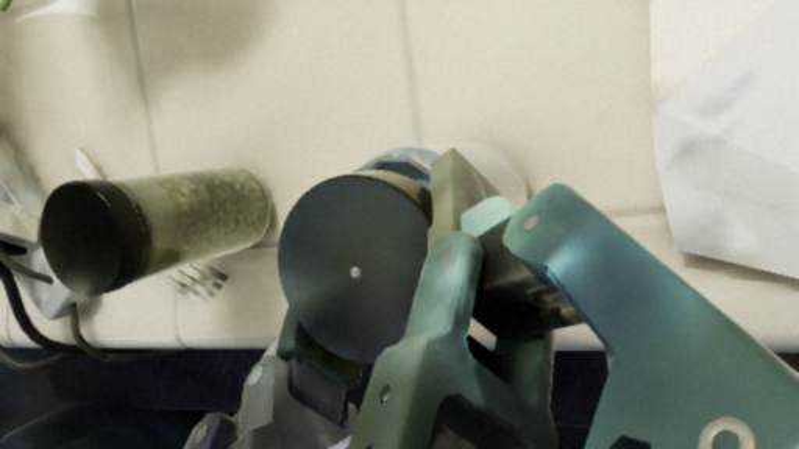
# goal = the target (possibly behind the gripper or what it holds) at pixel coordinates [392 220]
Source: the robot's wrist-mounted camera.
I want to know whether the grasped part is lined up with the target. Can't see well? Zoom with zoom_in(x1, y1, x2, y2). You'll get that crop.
zoom_in(230, 50, 570, 390)
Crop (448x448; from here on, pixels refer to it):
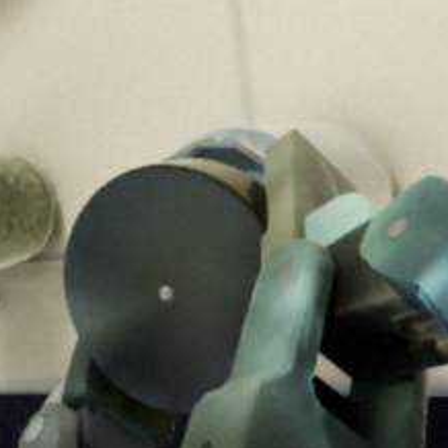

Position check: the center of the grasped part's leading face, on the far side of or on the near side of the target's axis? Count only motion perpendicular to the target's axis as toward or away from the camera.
near side

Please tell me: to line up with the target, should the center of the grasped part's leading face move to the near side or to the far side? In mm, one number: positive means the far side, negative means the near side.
7.4

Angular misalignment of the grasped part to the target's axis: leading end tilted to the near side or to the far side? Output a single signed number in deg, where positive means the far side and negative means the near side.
-1

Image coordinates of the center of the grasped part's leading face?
[198, 277]

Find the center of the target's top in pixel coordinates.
[215, 224]

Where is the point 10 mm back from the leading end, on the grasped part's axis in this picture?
[173, 290]

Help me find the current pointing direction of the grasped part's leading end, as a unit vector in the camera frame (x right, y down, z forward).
[0.42, -0.17, 0.89]

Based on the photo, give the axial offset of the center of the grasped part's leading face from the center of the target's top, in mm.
28.6

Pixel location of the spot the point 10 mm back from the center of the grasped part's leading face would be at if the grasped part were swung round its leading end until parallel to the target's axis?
[173, 288]

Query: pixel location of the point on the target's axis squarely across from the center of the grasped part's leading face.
[150, 244]

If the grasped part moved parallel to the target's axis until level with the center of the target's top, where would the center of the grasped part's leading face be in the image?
[257, 252]
